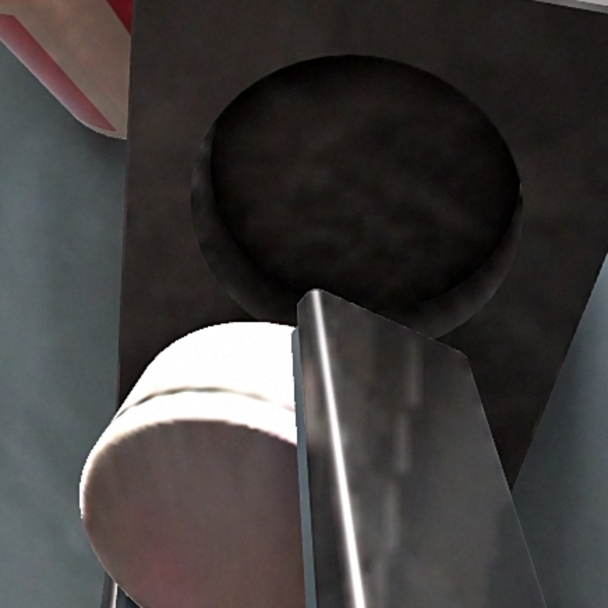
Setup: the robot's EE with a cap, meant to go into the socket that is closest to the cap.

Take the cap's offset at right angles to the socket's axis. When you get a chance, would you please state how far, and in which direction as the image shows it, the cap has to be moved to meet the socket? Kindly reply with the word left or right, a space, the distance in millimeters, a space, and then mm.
right 1.7 mm
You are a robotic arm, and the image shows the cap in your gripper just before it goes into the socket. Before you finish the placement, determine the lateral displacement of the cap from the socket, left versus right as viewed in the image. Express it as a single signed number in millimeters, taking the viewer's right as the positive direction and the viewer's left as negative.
-1.7 mm
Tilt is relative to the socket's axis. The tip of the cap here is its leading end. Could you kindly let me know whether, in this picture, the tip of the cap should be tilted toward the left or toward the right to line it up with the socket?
The tip should be tilted toward the left.
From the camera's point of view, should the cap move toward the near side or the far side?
Toward the near side.
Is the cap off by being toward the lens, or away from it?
Away from the lens, 26.2 mm.
